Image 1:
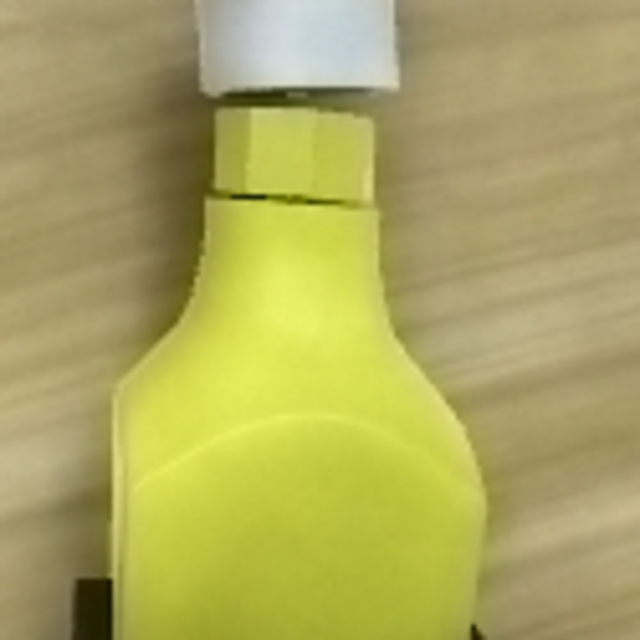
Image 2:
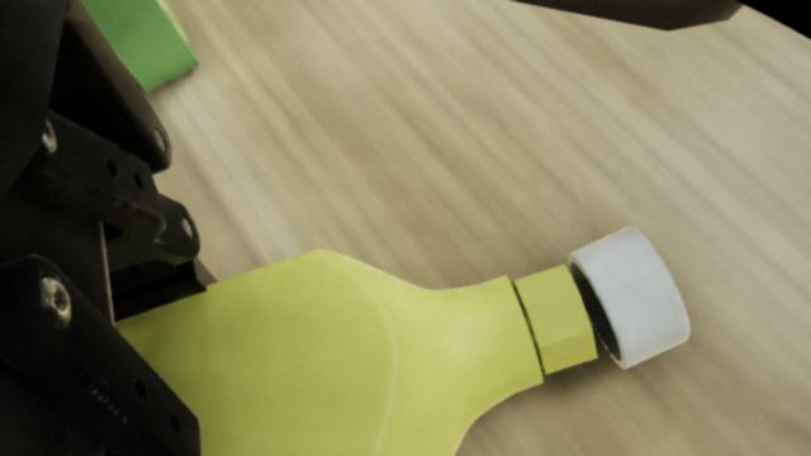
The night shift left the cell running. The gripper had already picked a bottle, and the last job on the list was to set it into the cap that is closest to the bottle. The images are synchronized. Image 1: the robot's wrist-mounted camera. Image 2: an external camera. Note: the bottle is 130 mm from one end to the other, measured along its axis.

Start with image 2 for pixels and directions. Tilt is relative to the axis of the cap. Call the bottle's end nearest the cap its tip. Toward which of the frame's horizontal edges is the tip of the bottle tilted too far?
Toward the bottom edge
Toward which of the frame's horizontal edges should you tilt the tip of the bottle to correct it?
Toward the top edge
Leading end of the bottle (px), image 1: [297, 114]
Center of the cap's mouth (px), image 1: [300, 90]
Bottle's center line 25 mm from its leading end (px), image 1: [290, 296]
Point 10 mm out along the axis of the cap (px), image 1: [304, 162]
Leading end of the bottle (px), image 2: [578, 310]
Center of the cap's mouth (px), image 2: [595, 311]
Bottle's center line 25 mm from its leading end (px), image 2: [466, 348]
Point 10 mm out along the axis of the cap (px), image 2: [553, 331]
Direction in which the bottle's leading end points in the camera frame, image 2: [0.95, -0.32, -0.02]
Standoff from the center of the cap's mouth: 3 mm
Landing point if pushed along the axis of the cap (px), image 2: [593, 303]
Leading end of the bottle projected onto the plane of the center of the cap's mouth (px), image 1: [296, 90]
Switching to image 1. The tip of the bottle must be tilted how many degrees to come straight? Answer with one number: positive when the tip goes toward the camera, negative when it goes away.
+4°
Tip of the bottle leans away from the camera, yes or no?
Yes
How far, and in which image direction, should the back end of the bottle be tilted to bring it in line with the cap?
5° to the right
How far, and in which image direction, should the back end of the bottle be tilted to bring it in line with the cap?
5° to the right
